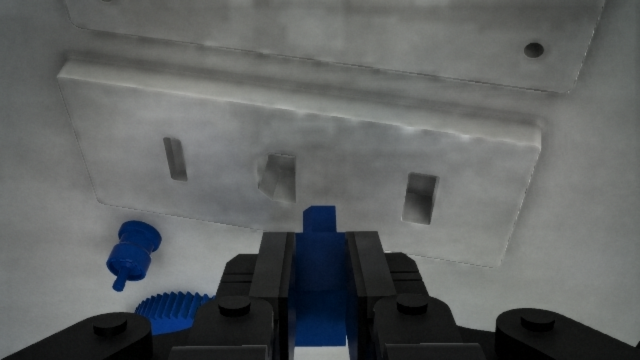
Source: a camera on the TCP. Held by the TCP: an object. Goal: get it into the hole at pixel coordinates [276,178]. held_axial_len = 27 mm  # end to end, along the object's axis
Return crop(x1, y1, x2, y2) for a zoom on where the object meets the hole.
crop(190, 100, 450, 360)
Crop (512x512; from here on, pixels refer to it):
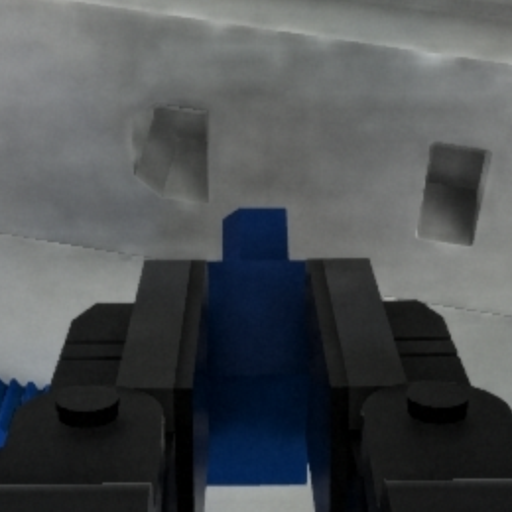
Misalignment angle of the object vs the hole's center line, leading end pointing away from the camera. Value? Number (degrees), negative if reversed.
+7
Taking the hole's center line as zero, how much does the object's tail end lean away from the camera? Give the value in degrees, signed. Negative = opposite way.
-7
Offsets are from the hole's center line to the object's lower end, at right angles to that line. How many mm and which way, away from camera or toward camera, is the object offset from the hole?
3.0 mm toward the camera.
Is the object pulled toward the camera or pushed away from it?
pulled
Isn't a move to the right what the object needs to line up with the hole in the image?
No
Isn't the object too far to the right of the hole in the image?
Yes
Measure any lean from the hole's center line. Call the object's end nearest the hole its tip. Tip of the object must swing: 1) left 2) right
2
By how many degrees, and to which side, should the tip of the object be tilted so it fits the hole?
11° to the right
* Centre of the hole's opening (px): (170, 154)
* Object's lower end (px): (253, 254)
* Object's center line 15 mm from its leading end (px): (255, 349)
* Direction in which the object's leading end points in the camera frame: [-0.02, -0.70, 0.72]
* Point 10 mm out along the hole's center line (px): (152, 212)
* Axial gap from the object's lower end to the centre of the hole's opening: 14.4 mm
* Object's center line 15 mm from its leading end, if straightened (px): (229, 354)
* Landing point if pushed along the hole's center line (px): (274, 167)
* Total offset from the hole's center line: 13.9 mm
